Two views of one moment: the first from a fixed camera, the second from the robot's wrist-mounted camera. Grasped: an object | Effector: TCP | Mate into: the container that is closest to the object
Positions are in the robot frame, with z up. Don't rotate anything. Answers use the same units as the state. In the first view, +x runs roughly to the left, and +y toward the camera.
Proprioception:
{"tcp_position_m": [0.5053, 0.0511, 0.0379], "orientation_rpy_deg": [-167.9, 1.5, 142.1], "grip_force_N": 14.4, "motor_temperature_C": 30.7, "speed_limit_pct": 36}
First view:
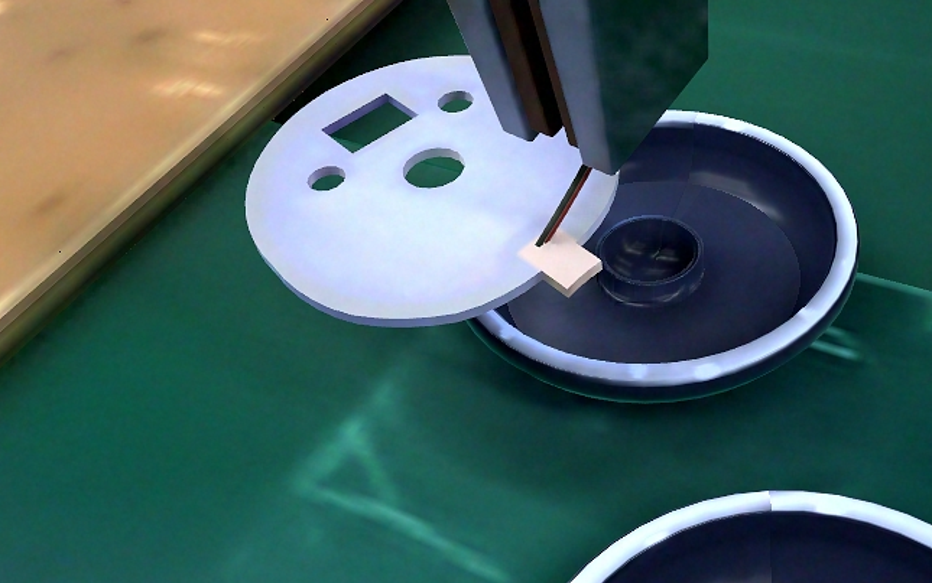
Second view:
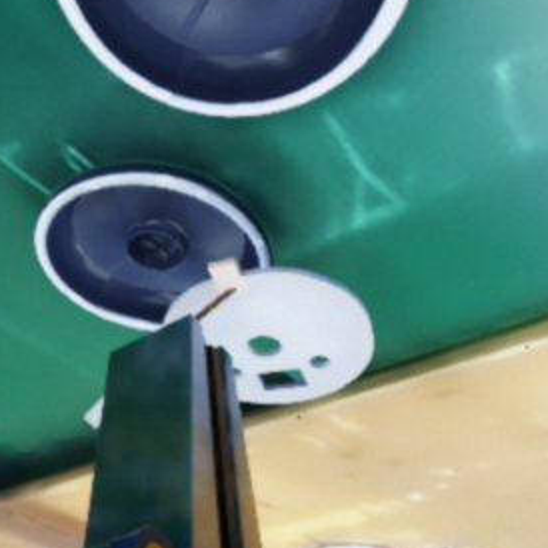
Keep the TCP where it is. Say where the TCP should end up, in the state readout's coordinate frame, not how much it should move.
[0.5053, 0.0511, 0.0379]

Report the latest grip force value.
14.4 N
